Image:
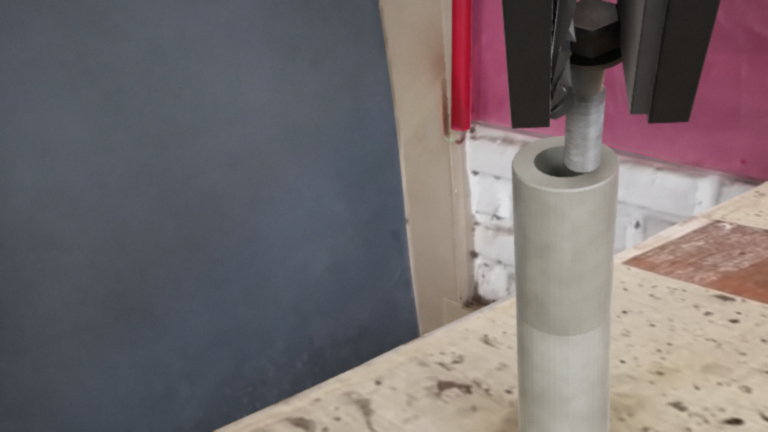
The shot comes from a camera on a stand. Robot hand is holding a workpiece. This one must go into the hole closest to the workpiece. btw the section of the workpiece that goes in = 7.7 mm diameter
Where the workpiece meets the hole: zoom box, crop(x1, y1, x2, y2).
crop(450, 0, 680, 230)
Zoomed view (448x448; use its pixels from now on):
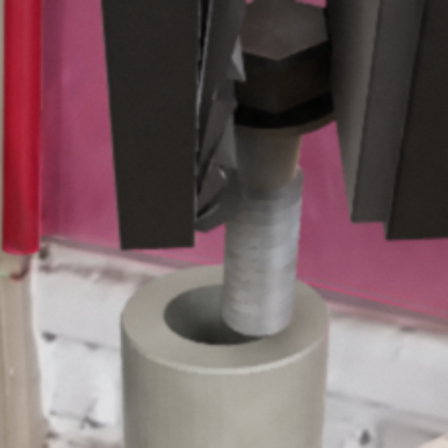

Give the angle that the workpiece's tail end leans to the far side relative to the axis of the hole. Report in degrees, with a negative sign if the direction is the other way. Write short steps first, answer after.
If it were straight, the workpiece would be seen about 59° from end-on
It's seen about 46° from end-on
Its tail end leans 59 - 46 = 13° to the near side, so its leading end points to the far side
Final answer: -13

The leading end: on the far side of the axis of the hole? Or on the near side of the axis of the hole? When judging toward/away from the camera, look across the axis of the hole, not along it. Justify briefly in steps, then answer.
Leading end at (257, 311), hole at (223, 313)
Gap along the axis ≈ 1.9 mm
Pushed straight in, it lands at (256, 326)
Its miss has a component of 12.4 px to the near side
Scale that way ≈ 4.56 px/mm
Offset = 12.4 / 4.56 = 2.7 mm
Final answer: near side

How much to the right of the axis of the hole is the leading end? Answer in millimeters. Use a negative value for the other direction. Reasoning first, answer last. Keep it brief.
Leading end at (257, 311), hole at (223, 313)
Gap along the axis ≈ 1.9 mm
Pushed straight in, it lands at (256, 326)
Its miss has a component of 33.6 px right
Scale that way ≈ 9.02 px/mm
Offset = 33.6 / 9.02 = 3.7 mm
Final answer: 3.7

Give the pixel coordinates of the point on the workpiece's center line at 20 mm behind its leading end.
(265, 170)

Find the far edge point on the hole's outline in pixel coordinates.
(224, 284)

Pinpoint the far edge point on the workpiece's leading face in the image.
(257, 288)

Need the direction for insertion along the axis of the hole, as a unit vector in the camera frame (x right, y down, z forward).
[0.12, 0.82, 0.56]

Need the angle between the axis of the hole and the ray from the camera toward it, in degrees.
59

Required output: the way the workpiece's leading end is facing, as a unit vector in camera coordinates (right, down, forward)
[0.14, 0.67, 0.73]

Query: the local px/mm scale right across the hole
8.9

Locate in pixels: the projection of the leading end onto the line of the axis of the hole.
(223, 299)
